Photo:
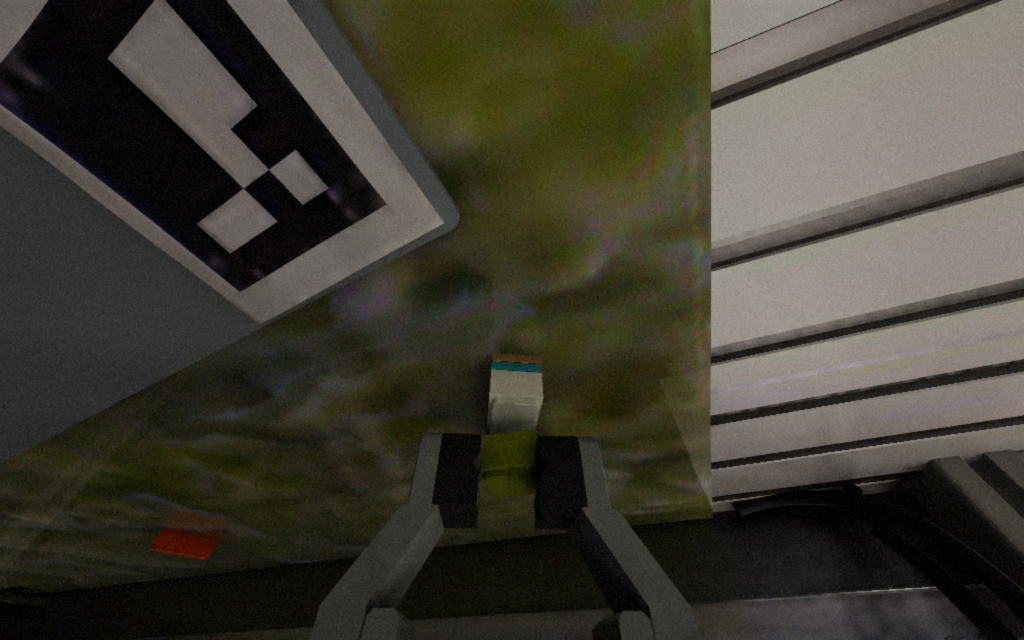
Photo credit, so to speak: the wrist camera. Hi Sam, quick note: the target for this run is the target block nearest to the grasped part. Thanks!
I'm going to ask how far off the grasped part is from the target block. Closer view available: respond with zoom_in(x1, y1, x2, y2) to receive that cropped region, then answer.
zoom_in(440, 370, 570, 500)
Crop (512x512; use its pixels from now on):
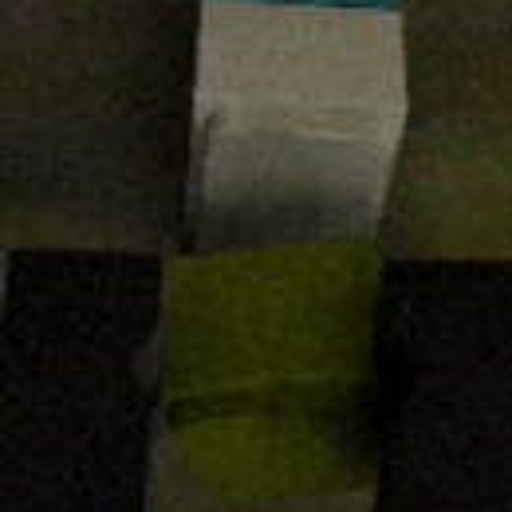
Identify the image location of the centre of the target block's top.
(284, 216)
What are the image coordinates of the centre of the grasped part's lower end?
(286, 298)
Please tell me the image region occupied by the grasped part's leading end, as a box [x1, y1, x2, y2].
[152, 231, 411, 356]
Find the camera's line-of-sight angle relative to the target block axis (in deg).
58°
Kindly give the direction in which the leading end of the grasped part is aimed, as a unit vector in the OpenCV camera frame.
[0.00, -0.69, 0.73]
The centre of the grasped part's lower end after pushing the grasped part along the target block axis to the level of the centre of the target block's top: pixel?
(287, 214)
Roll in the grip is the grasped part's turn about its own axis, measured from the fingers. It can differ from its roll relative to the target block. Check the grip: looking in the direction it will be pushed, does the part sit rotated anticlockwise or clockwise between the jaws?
It sits rotated anticlockwise between the jaws.
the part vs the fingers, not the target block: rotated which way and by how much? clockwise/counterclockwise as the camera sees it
counterclockwise, 17°
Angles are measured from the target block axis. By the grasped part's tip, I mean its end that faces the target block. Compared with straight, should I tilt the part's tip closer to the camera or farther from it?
Farther from the camera.
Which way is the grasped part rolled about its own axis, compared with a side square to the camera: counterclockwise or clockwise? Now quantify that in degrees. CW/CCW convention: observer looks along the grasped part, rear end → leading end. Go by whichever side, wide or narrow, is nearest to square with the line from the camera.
counterclockwise, 14°
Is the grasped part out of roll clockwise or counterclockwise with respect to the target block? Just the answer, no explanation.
counterclockwise
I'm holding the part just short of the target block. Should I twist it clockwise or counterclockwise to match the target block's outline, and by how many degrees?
Clockwise, 20 degrees.
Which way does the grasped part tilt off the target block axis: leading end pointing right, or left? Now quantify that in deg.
0°
